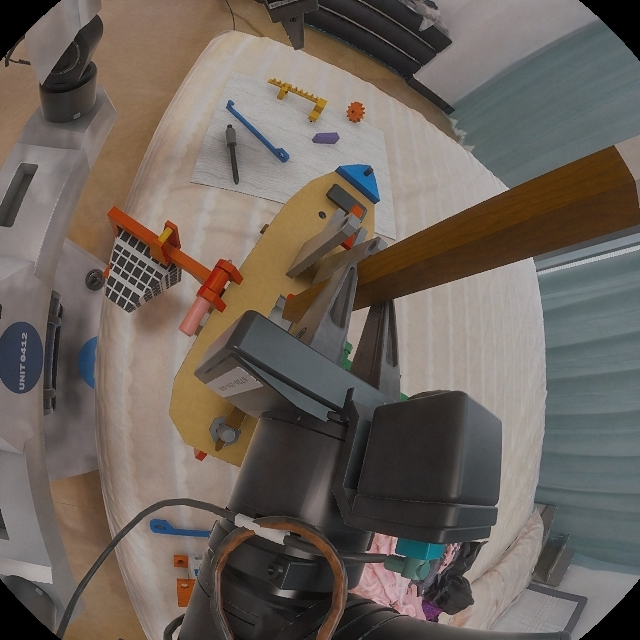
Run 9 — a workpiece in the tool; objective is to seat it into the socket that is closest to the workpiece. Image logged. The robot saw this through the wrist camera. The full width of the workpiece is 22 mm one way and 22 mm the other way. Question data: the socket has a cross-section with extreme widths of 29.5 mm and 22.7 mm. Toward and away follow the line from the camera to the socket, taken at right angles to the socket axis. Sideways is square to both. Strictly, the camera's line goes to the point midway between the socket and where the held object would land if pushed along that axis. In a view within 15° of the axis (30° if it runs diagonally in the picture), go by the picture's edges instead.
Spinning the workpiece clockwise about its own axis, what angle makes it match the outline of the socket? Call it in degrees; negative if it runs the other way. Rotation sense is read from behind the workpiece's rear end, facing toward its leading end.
14
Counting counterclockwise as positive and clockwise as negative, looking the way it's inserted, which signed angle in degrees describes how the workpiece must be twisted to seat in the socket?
-14°
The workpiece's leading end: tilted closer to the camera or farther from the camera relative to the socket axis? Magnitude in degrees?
closer, 1 degree
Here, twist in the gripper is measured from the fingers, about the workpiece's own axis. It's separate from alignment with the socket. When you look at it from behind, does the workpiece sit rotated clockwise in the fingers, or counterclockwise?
counterclockwise
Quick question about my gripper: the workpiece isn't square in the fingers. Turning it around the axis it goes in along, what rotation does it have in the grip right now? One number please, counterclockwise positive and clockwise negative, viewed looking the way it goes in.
15°
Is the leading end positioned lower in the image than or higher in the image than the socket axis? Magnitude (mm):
lower, 0.4 mm
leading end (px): (295, 310)
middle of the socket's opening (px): (283, 315)
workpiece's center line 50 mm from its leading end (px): (325, 297)
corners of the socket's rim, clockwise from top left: (280, 294), (301, 308), (286, 336), (265, 322)
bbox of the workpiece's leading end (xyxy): [280, 294, 308, 326]
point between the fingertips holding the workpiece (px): (367, 279)
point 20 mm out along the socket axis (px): (292, 311)
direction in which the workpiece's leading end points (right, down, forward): [-0.50, 0.16, 0.85]
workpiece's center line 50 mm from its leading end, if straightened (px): (324, 297)
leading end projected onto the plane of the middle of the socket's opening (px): (283, 315)
